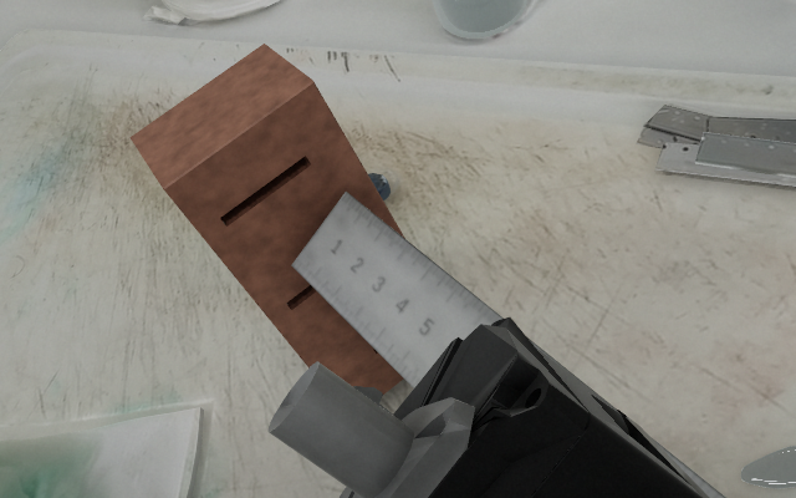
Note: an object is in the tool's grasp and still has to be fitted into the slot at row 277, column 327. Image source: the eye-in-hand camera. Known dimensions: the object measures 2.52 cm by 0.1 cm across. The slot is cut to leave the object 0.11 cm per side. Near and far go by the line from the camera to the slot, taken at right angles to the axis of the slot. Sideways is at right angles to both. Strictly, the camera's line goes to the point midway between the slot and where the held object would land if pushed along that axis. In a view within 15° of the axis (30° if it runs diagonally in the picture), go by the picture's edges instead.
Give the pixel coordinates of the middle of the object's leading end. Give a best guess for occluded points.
(319, 229)

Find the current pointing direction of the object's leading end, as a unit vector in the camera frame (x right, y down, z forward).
[-0.57, -0.47, 0.67]

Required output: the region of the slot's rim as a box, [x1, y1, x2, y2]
[286, 245, 367, 310]

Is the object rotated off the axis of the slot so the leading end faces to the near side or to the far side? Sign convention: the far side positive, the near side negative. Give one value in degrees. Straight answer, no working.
-7

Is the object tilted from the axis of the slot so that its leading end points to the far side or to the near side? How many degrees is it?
7° to the near side

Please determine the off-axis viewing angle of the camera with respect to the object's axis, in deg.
43

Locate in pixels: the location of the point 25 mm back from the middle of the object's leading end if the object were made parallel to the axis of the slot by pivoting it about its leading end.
(359, 272)

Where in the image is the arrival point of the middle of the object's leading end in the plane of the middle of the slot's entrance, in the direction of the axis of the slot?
(314, 224)

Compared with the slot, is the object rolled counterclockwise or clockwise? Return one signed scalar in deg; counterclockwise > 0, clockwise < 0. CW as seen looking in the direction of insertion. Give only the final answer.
19

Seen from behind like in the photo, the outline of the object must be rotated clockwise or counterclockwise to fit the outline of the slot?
clockwise

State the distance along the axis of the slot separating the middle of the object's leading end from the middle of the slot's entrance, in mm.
3.2

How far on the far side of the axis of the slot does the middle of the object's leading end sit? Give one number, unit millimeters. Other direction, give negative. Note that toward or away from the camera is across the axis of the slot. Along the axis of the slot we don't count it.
-17.1

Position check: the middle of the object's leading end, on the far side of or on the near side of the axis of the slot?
Near side

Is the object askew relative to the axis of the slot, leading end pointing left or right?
Left

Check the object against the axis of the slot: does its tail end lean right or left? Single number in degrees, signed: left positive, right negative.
-4

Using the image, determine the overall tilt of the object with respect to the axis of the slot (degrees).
8
